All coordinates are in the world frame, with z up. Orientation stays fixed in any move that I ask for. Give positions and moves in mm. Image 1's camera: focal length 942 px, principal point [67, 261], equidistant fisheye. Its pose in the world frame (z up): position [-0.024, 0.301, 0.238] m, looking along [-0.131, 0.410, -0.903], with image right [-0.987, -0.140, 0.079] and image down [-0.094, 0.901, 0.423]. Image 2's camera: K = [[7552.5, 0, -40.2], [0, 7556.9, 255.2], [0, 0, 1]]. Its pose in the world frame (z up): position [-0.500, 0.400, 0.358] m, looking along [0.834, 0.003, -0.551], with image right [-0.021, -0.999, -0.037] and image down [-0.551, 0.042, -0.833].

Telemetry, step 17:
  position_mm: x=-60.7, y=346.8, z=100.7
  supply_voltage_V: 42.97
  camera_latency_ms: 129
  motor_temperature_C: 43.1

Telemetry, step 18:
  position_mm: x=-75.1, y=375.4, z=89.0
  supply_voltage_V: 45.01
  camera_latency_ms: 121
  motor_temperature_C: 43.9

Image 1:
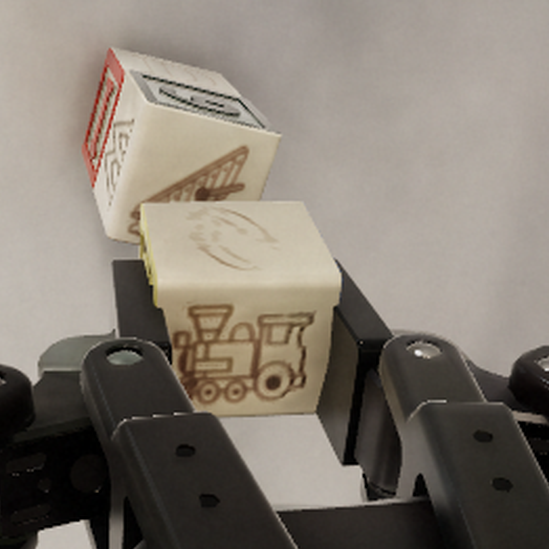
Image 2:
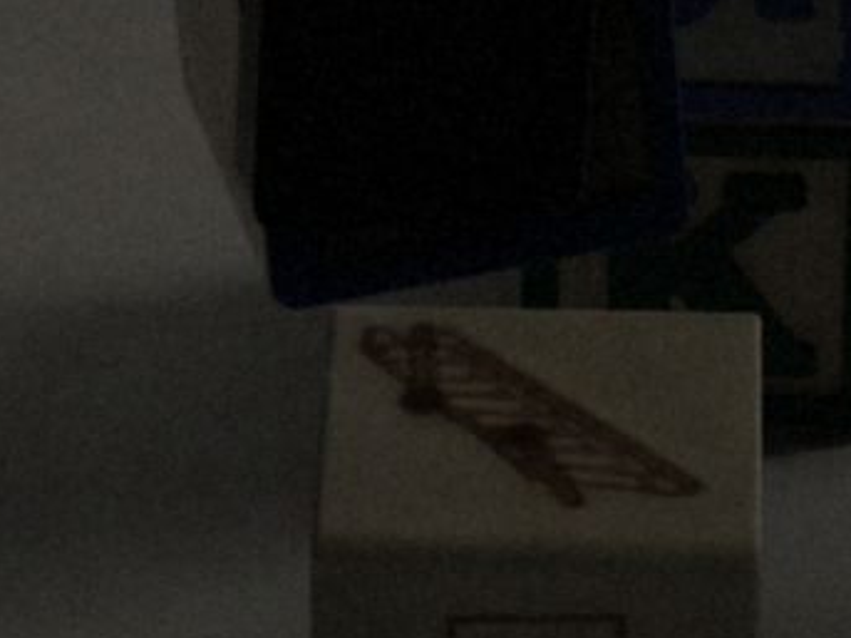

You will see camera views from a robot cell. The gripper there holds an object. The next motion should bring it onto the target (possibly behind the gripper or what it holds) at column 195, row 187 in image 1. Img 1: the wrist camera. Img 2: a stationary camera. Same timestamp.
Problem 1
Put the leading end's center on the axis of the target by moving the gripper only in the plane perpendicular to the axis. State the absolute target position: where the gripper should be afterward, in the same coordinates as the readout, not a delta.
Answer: x=-74.0, y=368.0, z=89.0

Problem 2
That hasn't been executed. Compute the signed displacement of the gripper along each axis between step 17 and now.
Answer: x=-14.4, y=28.6, z=-11.7

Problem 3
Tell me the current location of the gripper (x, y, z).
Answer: x=-75.1, y=375.4, z=89.0
